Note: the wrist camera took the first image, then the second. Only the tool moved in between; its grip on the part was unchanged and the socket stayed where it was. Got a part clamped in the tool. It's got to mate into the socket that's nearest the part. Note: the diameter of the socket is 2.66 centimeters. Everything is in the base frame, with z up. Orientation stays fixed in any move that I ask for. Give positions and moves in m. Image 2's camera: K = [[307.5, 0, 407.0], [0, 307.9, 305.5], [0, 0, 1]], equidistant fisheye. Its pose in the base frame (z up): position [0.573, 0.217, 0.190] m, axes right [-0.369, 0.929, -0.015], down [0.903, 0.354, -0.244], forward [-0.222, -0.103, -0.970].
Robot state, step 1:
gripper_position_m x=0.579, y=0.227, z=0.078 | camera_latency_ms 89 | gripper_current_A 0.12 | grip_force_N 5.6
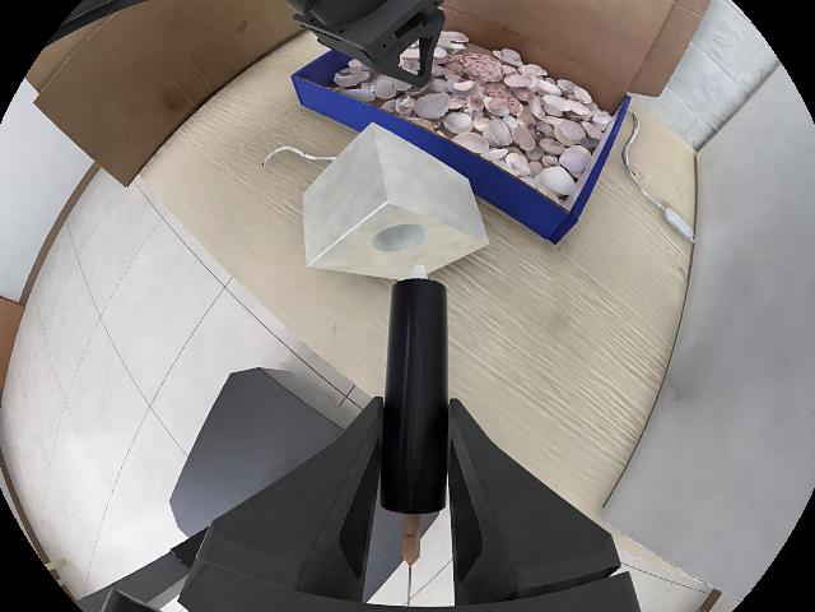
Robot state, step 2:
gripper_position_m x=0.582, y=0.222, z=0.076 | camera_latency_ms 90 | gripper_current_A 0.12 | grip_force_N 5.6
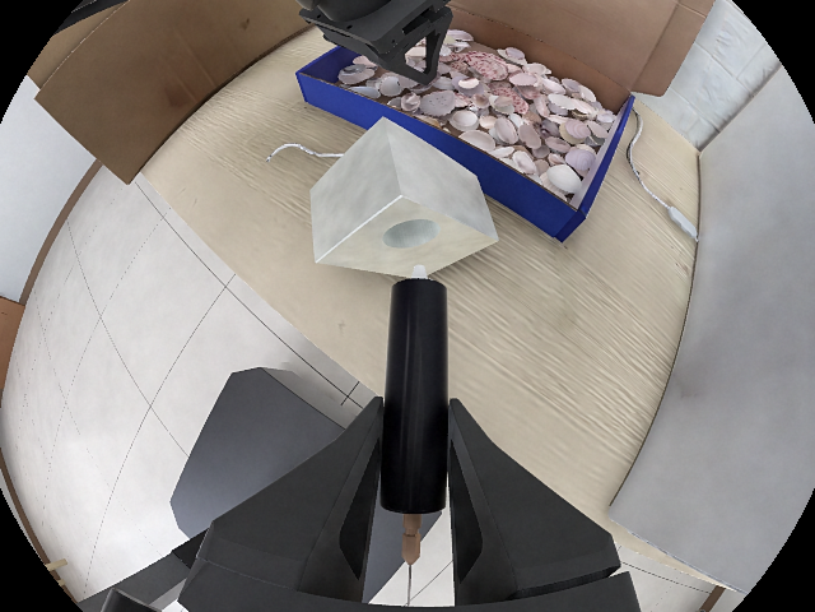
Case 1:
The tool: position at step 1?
x=0.579, y=0.227, z=0.078
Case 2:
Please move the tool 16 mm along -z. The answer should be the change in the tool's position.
x=0.000, y=0.000, z=-0.016
